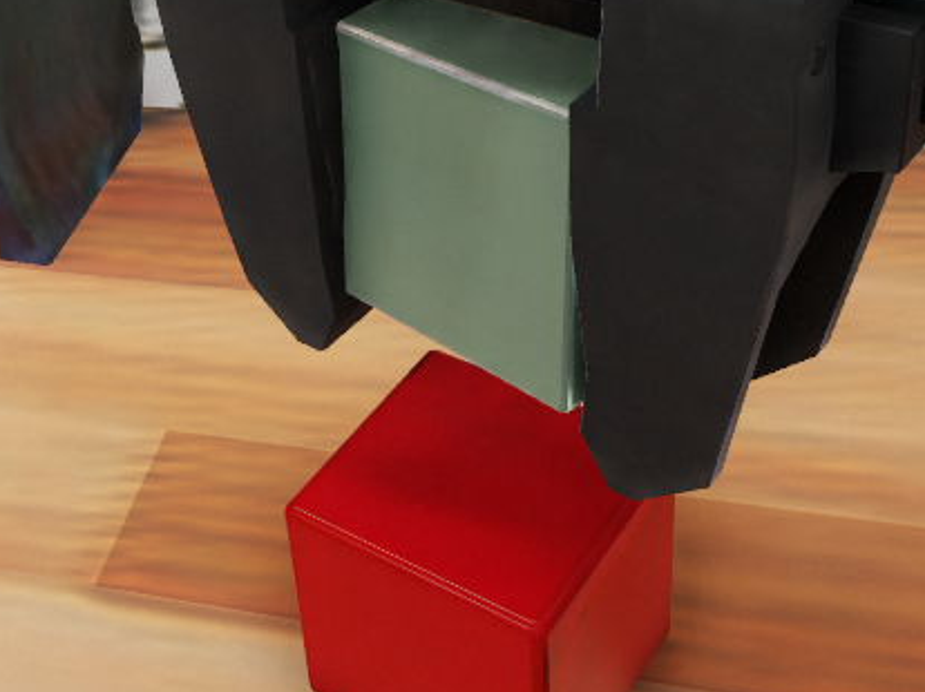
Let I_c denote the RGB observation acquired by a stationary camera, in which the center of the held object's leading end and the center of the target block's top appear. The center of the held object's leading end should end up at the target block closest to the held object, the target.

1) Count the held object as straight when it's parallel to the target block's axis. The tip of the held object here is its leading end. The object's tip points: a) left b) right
a
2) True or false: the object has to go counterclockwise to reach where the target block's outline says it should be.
True.
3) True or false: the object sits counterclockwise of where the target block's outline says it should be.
False.
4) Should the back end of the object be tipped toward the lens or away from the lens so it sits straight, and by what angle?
Toward the lens, 5.2°
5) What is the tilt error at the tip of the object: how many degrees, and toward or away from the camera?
5.2° toward the camera
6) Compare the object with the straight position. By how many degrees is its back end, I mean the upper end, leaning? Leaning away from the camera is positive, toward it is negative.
+5.2°
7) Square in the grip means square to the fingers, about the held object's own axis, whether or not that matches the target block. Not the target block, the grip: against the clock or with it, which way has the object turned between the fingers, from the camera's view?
with
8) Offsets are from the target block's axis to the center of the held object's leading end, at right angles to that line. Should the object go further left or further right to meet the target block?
left
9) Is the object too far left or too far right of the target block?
right
